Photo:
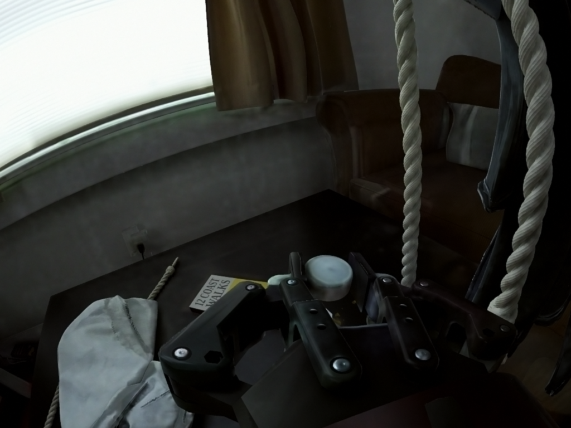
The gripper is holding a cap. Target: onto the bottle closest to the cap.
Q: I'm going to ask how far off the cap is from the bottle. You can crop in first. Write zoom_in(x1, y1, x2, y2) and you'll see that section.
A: zoom_in(270, 250, 370, 350)
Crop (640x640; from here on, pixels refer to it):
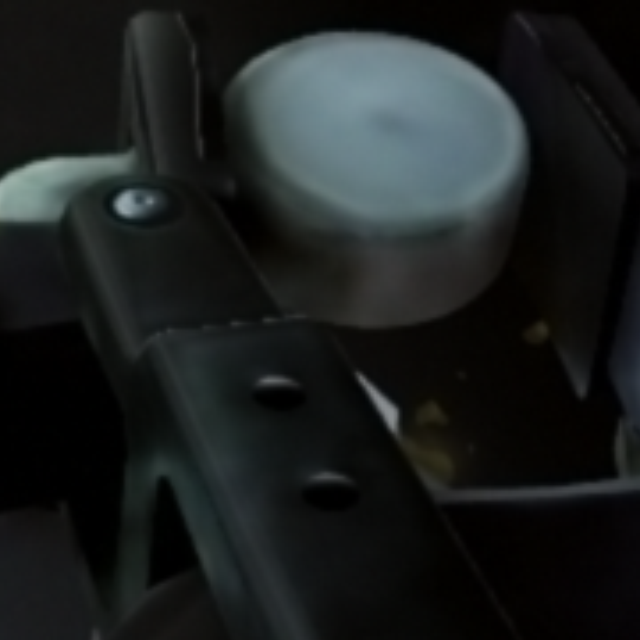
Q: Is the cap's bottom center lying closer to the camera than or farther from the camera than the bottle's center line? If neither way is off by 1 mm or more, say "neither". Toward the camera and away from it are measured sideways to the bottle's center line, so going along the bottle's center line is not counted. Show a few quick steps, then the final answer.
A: Bottom at (359, 216), bottle at (290, 436)
Gap along the axis ≈ 34.8 mm
Pushed straight on, it lands at (370, 441)
Its miss has a component of 11.3 px closer to the camera
Scale that way ≈ 7.02 px/mm
Offset = 11.3 / 7.02 = 1.6 mm
Answer: closer
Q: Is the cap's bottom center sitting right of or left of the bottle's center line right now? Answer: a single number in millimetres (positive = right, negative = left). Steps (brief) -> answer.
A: Bottom at (359, 216), bottle at (290, 436)
Gap along the axis ≈ 34.8 mm
Pushed straight on, it lands at (370, 441)
Its miss has a component of 79.0 px right
Scale that way ≈ 9.15 px/mm
Offset = 79.0 / 9.15 = 8.6 mm
Answer: 8.6
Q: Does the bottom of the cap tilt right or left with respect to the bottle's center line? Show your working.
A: Bottom at (359, 216)
10 mm back along its center line: (372, 138)
If it were straight, that would be at (354, 138)
The difference has a component of 17.5 px right
At about 10.85 px/mm, that's 17.5 / 10.85 = 1.6 mm
Its top leans asin(1.6 / 10) = 9° that way, so its bottom points left
Answer: left
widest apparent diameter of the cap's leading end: 307 px
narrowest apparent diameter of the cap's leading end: 211 px
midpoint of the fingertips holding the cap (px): (348, 102)
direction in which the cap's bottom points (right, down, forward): [-0.03, 0.87, 0.49]
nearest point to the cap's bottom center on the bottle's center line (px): (268, 212)
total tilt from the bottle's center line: 9 deg
